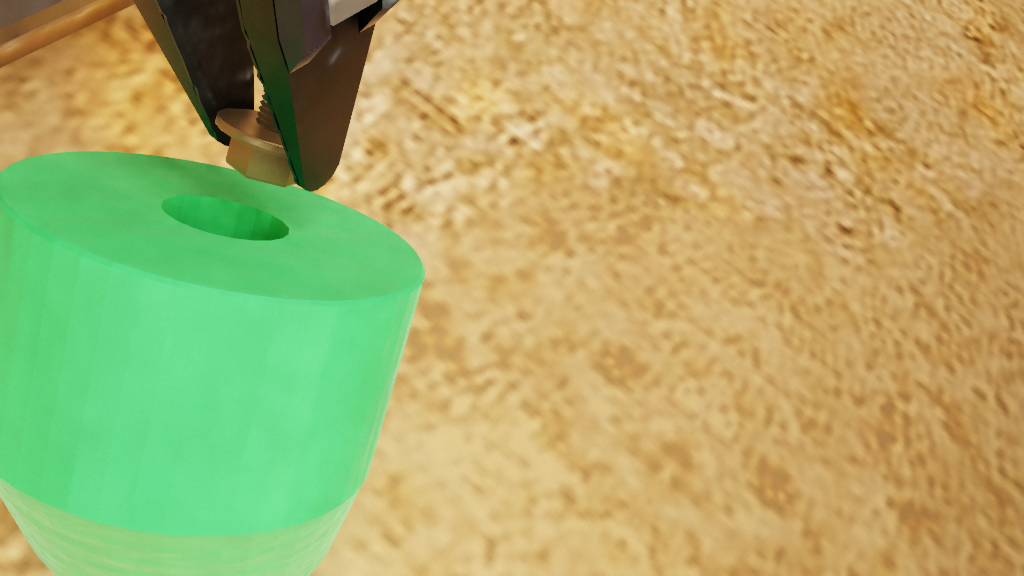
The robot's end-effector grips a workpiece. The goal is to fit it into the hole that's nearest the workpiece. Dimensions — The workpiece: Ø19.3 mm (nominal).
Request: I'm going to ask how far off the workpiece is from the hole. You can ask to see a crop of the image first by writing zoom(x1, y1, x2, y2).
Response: zoom(40, 30, 390, 380)
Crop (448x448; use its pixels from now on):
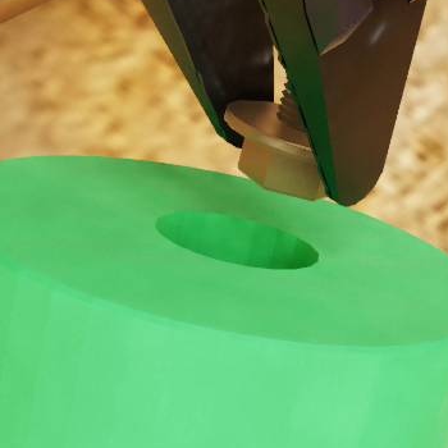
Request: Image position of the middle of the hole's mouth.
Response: x=238, y=239
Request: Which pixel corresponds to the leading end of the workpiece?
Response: x=287, y=183
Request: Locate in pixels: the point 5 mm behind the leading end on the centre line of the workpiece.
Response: x=297, y=148
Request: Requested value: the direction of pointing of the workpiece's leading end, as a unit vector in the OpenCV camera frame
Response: [-0.33, 0.89, 0.32]
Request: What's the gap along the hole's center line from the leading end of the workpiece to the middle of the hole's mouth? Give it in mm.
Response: 7.8 mm
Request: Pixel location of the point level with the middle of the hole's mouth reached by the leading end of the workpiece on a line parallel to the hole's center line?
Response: x=275, y=238
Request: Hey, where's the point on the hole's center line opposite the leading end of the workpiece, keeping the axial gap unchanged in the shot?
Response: x=251, y=182
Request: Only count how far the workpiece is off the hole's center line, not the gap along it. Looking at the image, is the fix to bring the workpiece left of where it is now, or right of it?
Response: The fix is to bring it left.
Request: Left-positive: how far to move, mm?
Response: 4.5 mm
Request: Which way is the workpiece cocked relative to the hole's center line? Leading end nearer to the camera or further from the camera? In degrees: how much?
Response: further, 3°
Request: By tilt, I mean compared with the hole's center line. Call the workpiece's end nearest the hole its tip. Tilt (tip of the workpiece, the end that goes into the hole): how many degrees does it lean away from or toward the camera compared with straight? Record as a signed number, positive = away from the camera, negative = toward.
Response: 3°
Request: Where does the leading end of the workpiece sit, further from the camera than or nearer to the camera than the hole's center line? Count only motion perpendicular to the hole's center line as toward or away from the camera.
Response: further
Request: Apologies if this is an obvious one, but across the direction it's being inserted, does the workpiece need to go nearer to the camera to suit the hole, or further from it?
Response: nearer
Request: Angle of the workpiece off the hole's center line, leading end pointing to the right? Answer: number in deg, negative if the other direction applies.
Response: -2
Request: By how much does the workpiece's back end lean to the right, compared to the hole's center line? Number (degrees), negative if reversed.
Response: 2
